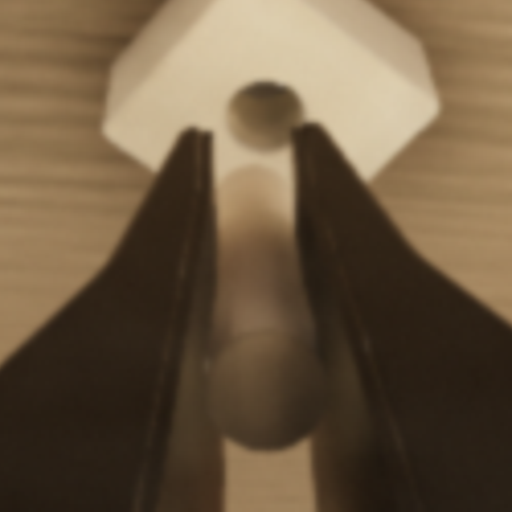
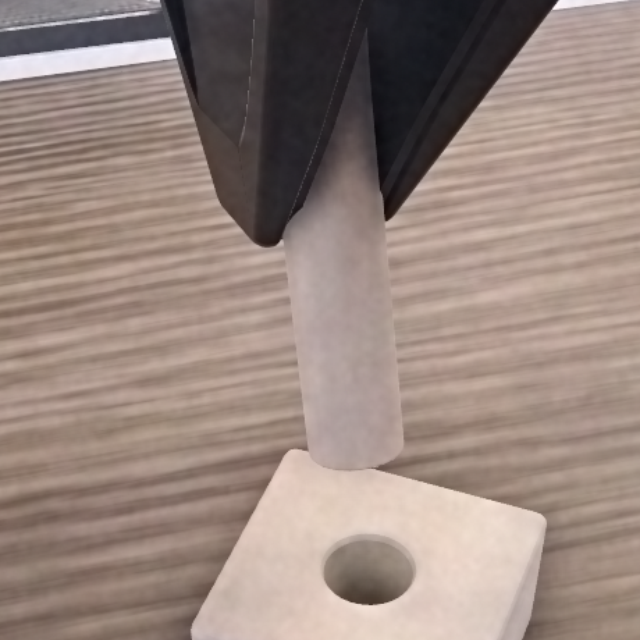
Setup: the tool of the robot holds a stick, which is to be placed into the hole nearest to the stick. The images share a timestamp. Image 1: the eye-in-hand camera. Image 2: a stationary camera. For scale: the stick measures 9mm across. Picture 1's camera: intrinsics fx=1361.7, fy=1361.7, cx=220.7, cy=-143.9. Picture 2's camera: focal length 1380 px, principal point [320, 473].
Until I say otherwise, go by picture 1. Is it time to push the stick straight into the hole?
Not yet. Swing the stick's rear end 19° to the far side, pivoting on its leading end. Shift the stick 0.0018 m right. Then guide it straight in.
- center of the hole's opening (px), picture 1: [265, 119]
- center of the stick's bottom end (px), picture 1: [253, 205]
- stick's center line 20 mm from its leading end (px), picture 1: [257, 264]
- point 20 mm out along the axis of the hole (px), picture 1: [271, 218]
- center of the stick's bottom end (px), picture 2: [356, 451]
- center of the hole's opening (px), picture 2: [368, 566]
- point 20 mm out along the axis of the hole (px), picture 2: [374, 422]
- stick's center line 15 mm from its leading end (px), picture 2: [341, 300]
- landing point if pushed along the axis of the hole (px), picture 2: [352, 572]
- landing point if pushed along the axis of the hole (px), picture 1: [250, 121]
